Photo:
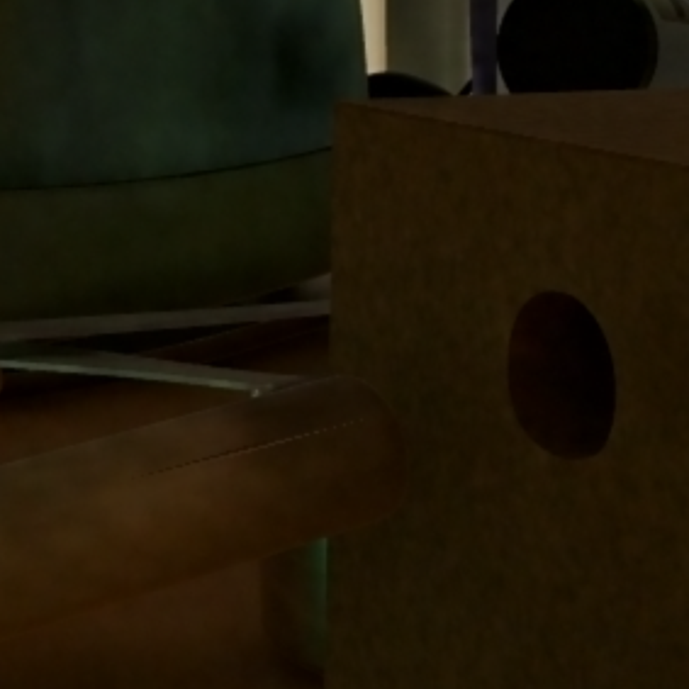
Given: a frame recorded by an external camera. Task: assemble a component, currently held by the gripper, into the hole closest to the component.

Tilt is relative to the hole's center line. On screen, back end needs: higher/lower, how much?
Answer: Higher, 7°
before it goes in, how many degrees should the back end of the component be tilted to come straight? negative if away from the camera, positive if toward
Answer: +2°
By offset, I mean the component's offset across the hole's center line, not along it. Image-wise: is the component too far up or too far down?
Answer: Too far down
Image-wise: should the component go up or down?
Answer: Up
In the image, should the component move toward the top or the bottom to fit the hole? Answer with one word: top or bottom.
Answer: top
